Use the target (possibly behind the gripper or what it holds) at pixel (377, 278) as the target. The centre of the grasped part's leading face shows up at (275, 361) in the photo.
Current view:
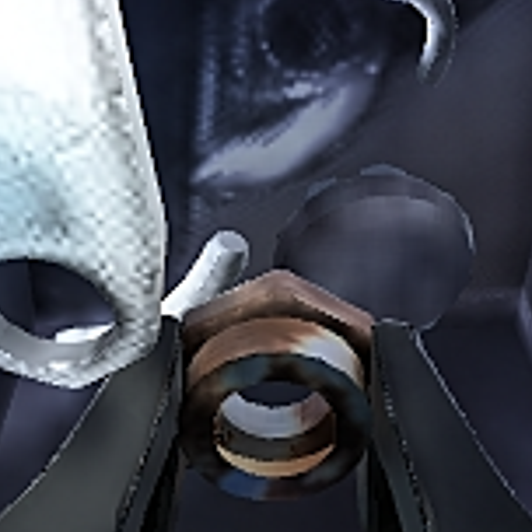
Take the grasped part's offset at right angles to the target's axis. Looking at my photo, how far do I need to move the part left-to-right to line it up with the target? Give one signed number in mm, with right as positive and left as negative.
+16 mm
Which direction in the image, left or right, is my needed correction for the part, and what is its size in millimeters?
Right, 16 mm
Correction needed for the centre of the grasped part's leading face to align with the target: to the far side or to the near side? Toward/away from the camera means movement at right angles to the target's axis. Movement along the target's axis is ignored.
Far side
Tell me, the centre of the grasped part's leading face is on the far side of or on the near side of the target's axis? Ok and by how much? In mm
Near side, 5 mm
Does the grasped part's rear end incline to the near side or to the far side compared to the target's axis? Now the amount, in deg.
Near side, 15°
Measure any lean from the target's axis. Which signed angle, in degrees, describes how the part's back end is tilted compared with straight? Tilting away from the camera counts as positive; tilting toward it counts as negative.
-15°
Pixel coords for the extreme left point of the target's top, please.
(278, 293)
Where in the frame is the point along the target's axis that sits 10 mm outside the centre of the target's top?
(387, 322)
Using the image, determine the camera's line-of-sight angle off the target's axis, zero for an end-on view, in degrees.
41°
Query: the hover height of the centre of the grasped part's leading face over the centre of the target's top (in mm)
20 mm
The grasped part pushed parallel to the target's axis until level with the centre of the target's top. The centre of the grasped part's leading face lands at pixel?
(271, 269)
